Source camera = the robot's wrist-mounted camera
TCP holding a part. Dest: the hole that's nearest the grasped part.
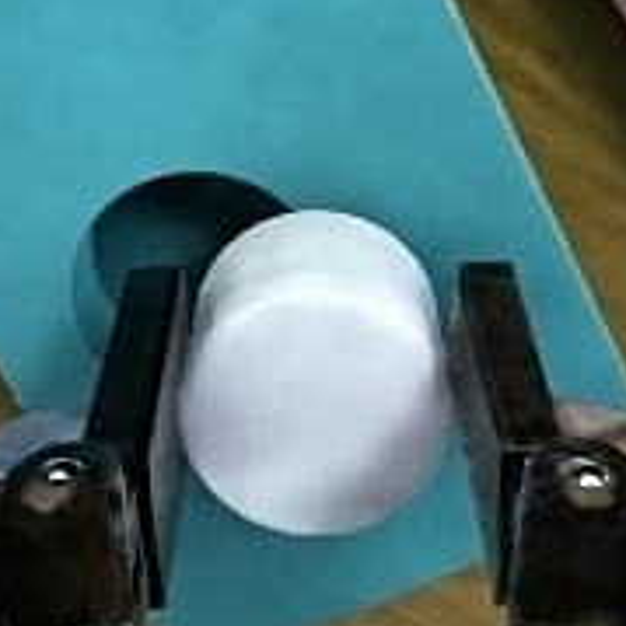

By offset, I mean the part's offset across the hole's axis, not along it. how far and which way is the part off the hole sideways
17.0 mm right
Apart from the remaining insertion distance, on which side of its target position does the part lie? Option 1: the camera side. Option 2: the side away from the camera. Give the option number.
2
